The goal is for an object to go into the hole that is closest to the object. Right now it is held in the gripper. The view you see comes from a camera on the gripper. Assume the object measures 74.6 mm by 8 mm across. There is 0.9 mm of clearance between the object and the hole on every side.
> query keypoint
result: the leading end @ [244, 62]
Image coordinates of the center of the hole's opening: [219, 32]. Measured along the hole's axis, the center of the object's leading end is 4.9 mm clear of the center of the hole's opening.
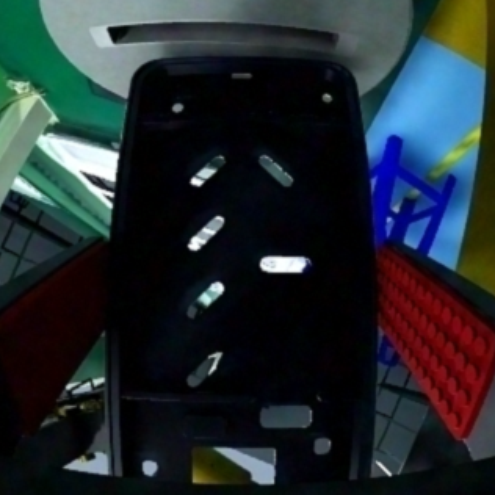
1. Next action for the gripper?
Swing the object's back end 4.6 deg left, pivoting on its leading end. Shift the object 10 mm left and 9 mm to the near side. Then push it straight in.
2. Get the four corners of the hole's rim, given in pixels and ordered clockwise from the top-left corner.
[105, 27], [340, 34], [334, 52], [113, 44]
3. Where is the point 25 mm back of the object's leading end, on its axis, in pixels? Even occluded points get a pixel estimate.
[243, 120]
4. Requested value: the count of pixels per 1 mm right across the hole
3.1
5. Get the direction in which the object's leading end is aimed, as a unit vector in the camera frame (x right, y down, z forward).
[0.01, -1.00, 0.10]
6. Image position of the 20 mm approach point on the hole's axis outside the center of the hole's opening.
[211, 76]
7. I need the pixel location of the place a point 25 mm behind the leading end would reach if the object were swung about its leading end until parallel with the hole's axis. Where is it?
[237, 120]
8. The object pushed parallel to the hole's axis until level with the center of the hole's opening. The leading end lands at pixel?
[245, 52]
